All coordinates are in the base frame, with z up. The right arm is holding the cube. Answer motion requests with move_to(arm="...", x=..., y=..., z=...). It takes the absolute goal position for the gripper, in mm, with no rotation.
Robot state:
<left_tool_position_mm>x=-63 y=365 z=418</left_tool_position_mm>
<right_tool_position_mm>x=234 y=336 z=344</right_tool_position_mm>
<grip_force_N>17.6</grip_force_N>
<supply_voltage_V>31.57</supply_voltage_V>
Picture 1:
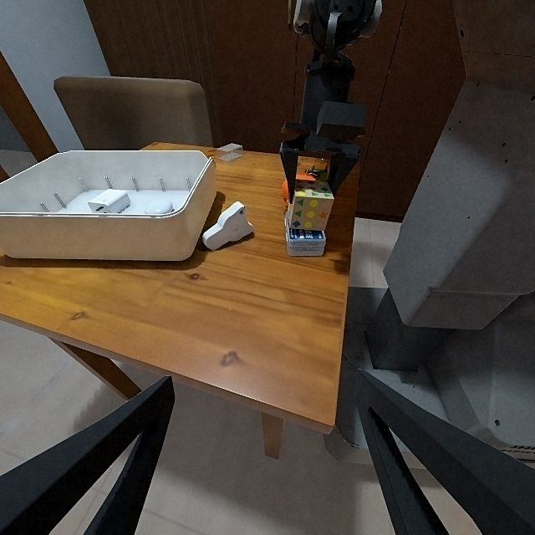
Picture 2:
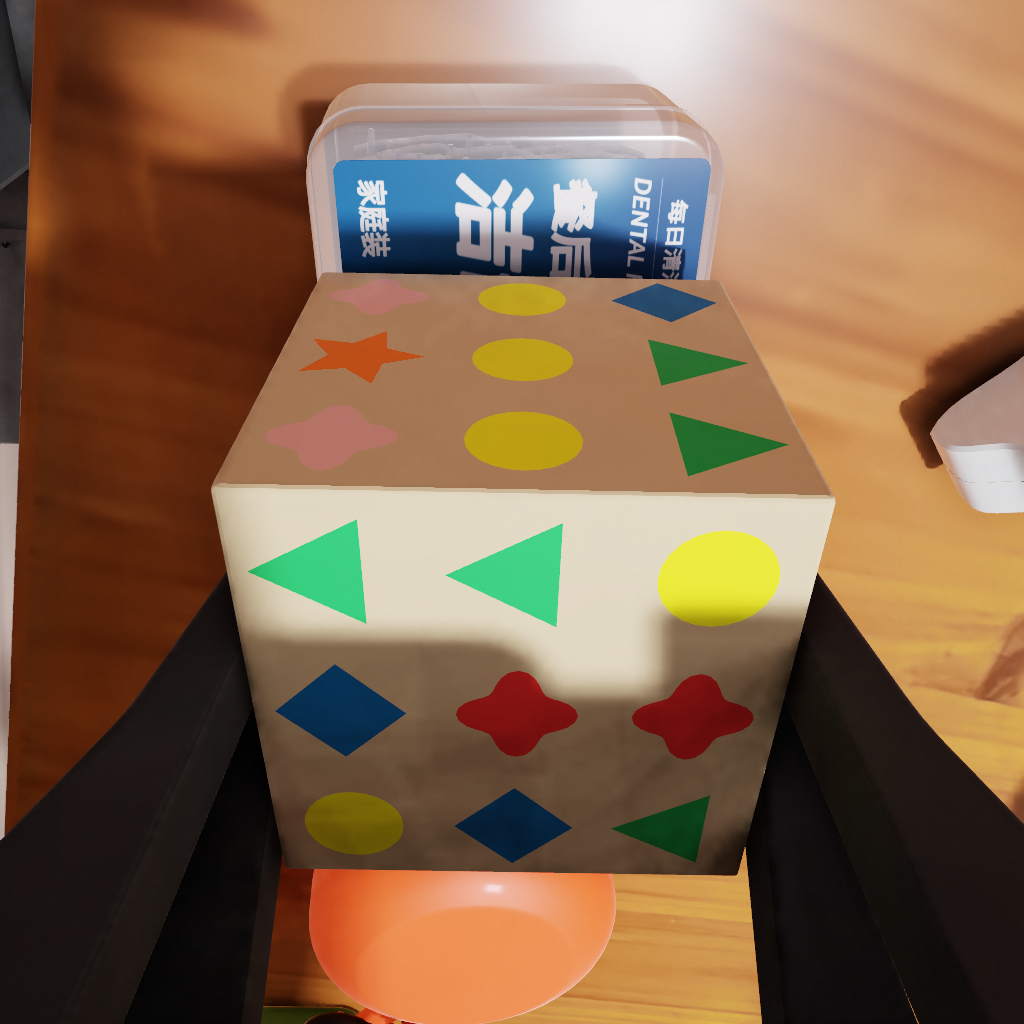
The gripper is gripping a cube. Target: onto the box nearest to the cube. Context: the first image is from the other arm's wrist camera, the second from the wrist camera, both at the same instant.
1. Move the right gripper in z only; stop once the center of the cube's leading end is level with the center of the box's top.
move_to(arm="right", x=234, y=336, z=336)
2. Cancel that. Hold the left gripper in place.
move_to(arm="left", x=-63, y=365, z=418)
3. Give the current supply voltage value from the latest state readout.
31.57 V
